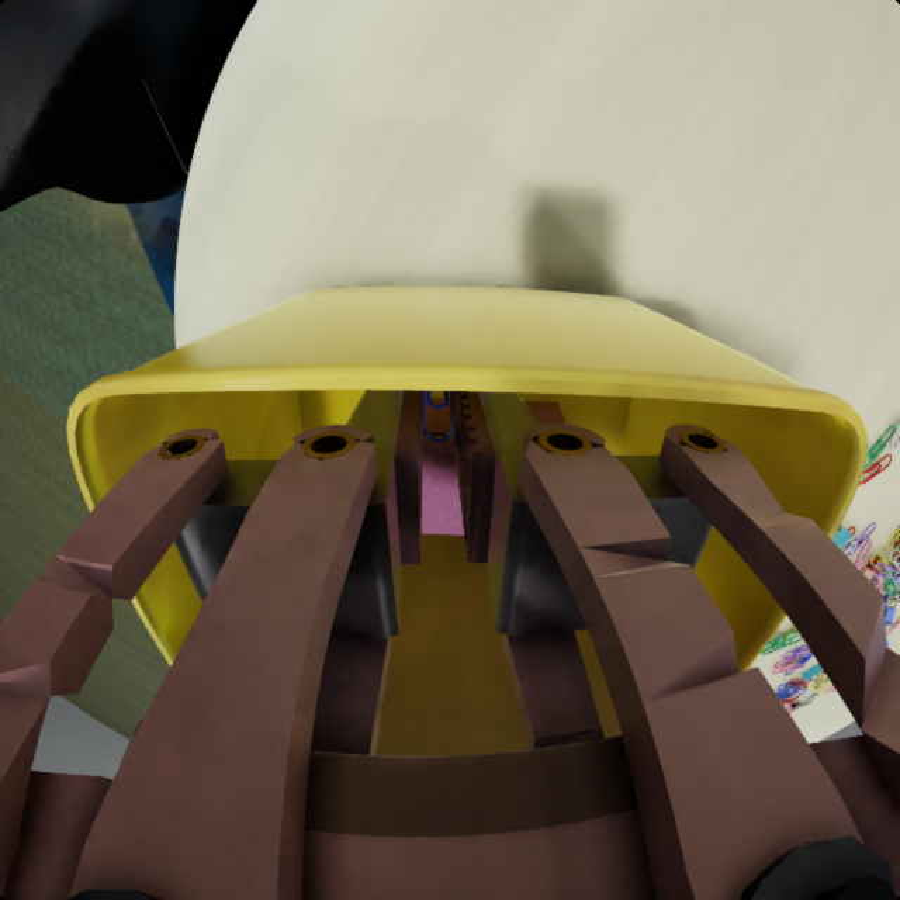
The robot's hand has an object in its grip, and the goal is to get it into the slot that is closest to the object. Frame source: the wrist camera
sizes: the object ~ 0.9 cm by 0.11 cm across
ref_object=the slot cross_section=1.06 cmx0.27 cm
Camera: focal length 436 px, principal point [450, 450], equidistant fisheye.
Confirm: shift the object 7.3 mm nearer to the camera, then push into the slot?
No. That move goes the wrong way. Turn the object 16 degrees anticlockwise, as seen from its tail end. Shift the object 7.3 mm further from the camera. Then slide it straight in.

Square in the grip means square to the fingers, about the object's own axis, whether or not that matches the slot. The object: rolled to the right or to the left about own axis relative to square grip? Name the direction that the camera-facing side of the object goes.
left

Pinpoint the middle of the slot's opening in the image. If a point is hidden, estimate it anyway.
[438, 434]

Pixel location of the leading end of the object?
[437, 441]

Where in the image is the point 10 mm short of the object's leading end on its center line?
[437, 407]

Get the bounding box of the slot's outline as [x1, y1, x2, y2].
[420, 431, 457, 436]

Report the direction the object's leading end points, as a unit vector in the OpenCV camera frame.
[-0.01, 0.88, 0.47]

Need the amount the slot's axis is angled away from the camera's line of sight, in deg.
64

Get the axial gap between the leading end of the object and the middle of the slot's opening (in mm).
1.3

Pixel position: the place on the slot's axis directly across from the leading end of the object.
[438, 430]

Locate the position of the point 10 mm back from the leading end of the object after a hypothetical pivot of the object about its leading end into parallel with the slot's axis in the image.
[437, 407]

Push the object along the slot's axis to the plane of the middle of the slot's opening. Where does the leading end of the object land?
[437, 445]
